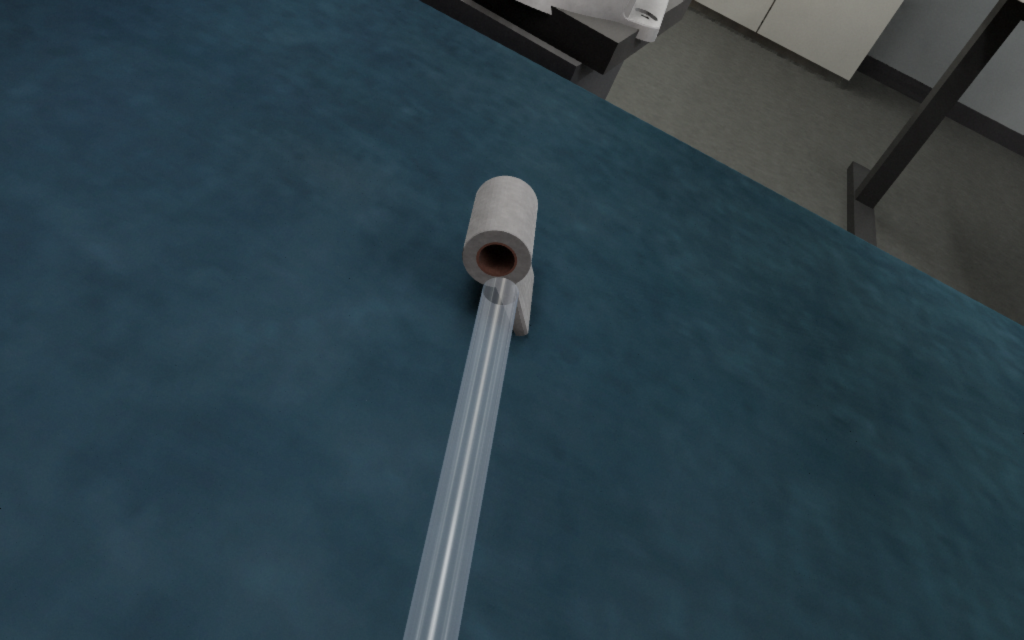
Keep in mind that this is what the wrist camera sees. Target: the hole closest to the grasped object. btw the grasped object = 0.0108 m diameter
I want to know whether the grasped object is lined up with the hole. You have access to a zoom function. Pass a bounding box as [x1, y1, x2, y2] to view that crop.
[390, 180, 600, 390]
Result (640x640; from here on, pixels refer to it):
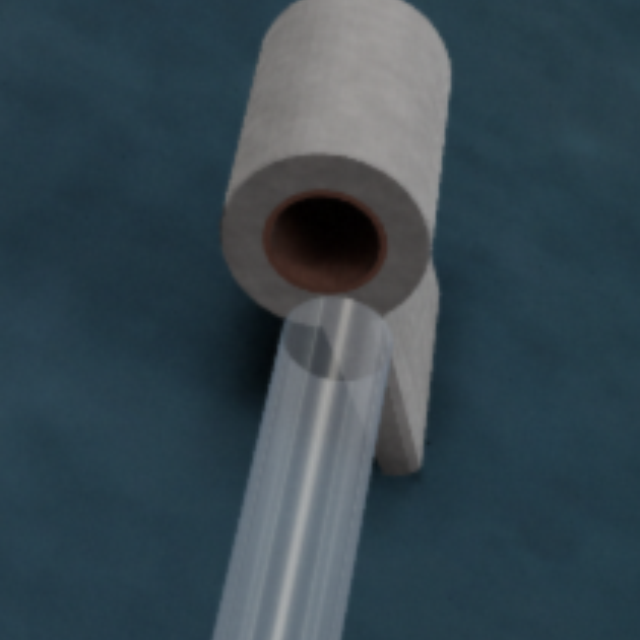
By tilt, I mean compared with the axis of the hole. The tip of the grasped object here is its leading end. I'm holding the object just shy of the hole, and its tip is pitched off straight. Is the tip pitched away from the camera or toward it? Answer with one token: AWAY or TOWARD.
TOWARD
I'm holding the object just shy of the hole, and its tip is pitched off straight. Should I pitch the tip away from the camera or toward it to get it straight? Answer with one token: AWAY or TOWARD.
AWAY
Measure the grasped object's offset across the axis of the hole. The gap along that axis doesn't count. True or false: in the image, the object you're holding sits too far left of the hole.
False
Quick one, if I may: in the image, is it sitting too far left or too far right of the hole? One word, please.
right
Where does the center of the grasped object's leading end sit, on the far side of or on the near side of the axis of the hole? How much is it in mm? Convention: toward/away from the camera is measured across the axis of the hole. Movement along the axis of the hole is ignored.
2.8 mm to the near side
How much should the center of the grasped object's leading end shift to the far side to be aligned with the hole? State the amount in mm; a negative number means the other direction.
+2.8
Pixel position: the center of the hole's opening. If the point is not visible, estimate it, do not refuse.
(325, 242)
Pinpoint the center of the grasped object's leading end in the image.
(337, 339)
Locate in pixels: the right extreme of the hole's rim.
(379, 252)
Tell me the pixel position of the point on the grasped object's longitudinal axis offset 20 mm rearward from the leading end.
(308, 482)
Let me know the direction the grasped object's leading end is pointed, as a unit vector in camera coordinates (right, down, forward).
[0.12, -0.68, 0.72]
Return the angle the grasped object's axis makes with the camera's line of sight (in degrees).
41.9
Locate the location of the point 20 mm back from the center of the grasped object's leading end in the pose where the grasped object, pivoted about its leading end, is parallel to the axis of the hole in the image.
(316, 469)
